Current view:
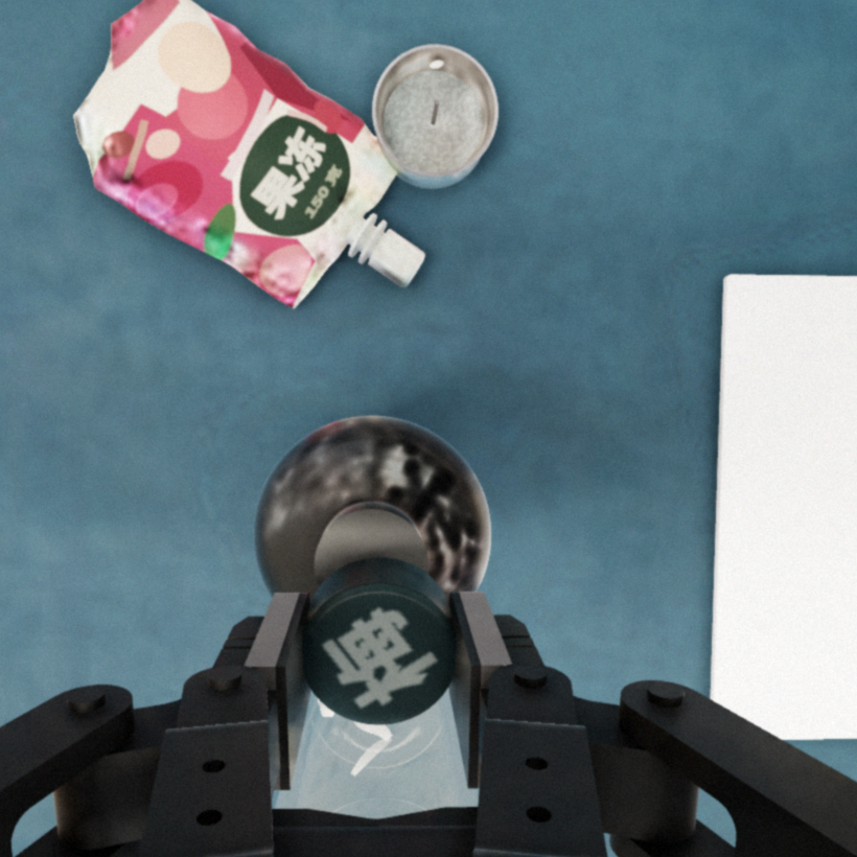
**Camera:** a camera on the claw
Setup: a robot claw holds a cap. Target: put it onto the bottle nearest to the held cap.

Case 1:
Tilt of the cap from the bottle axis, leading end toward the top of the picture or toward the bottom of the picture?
up
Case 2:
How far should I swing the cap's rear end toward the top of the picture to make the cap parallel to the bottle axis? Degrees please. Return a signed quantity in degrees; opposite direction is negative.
11
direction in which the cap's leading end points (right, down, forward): [-0.01, -0.29, 0.96]
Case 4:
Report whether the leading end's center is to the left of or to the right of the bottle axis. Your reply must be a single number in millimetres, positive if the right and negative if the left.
1.7
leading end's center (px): [379, 624]
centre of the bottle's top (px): [371, 565]
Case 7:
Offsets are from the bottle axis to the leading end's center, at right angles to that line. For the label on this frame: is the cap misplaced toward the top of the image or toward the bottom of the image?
Bottom
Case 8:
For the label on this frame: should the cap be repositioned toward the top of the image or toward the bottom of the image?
Top
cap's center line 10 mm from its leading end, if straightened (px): [380, 637]
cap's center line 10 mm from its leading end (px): [379, 646]
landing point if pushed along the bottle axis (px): [379, 619]
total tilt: 11°
